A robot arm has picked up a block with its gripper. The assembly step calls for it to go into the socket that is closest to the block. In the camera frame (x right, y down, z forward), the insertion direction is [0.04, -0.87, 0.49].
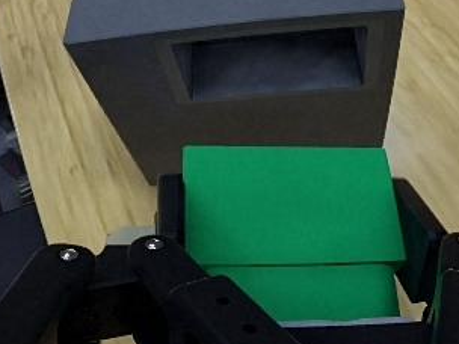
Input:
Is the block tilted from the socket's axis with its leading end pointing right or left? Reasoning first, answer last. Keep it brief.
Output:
Leading end at (280,173)
30 mm back along its center line: (288,260)
If it were straight, that would be at (283,262)
The difference has a component of 4.6 px right
At about 3.34 px/mm, that's 4.6 / 3.34 = 1.4 mm
Its tail end leans asin(1.4 / 30) = 3° that way, so its leading end points left
Final answer: left
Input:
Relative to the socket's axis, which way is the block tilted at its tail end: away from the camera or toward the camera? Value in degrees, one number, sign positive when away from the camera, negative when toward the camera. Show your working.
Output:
If it were straight, the block would be seen about 63° from end-on
It's seen about 59° from end-on
Its tail end leans 63 - 59 = 4° toward the camera, so its leading end points away from the camera
Final answer: -4
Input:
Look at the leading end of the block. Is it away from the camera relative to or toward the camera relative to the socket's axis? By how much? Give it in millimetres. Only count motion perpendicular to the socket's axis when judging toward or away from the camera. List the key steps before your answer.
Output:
Leading end at (280,173), socket at (272,65)
Gap along the axis ≈ 37.0 mm
Pushed straight in, it lands at (274,80)
Its miss has a component of 16.0 px away from the camera
Scale that way ≈ 1.72 px/mm
Offset = 16.0 / 1.72 = 9.3 mm
Final answer: away, 9.3 mm
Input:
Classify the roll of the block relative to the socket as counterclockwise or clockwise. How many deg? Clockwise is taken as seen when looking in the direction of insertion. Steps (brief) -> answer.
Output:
Across its leading end, its midline runs from (182,172) to (372,174)
Matched to the socket, that would run from (184,184) to (376,162)
So it's rolled about 13° clockwise
Final answer: clockwise, 13 degrees
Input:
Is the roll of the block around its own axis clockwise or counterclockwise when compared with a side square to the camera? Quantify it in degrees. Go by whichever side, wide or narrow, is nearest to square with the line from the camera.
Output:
clockwise, 12 degrees
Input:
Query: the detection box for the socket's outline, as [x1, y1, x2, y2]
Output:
[169, 25, 368, 99]
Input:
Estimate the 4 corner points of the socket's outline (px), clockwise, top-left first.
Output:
(169,44), (368,25), (363,85), (190,99)
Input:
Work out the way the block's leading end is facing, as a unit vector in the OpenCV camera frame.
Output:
[0.01, -0.83, 0.56]
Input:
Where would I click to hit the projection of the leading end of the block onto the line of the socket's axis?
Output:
(278,160)
